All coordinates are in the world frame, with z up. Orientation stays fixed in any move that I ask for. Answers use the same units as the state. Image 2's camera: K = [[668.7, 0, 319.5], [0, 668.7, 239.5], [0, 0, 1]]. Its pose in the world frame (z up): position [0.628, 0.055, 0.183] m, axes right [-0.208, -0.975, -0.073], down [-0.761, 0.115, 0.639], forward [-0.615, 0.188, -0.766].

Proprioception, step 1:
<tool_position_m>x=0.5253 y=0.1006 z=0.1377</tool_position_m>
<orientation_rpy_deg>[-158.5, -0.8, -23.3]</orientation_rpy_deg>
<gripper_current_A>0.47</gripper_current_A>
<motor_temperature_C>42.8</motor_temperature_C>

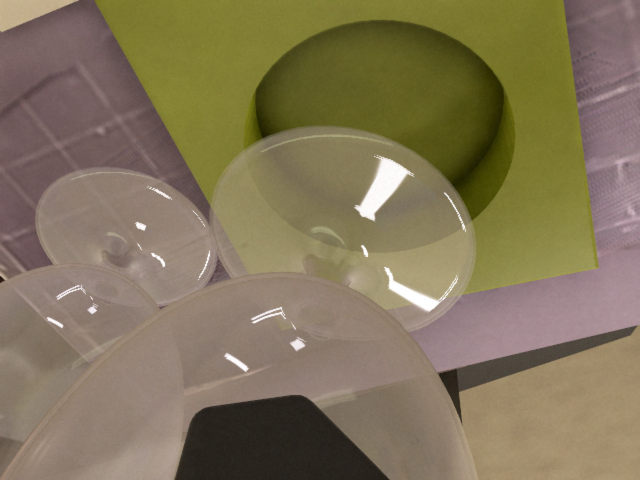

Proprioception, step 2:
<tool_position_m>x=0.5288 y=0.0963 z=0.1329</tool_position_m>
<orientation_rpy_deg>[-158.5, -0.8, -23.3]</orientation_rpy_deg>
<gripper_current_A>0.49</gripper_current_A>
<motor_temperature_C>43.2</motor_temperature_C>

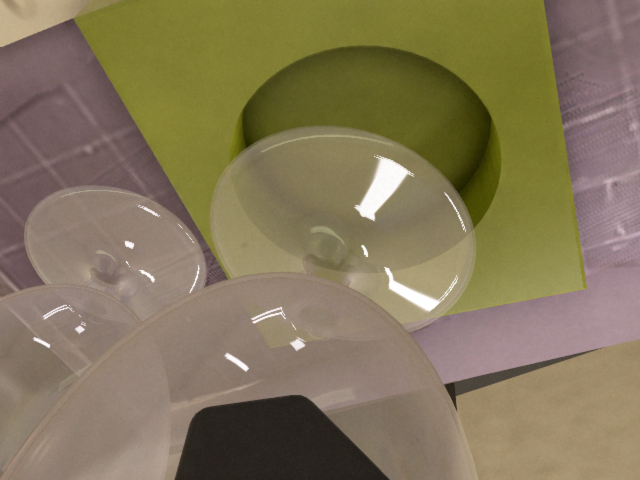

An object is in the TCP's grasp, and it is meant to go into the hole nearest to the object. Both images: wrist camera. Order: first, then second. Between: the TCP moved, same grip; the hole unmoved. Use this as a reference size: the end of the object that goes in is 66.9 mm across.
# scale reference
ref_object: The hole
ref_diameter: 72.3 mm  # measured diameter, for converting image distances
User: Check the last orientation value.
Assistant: [-158.5, -0.8, -23.3]

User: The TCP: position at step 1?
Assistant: x=0.5253 y=0.1006 z=0.1377

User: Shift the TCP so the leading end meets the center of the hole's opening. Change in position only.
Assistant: x=0.0048 y=-0.0065 z=-0.0223
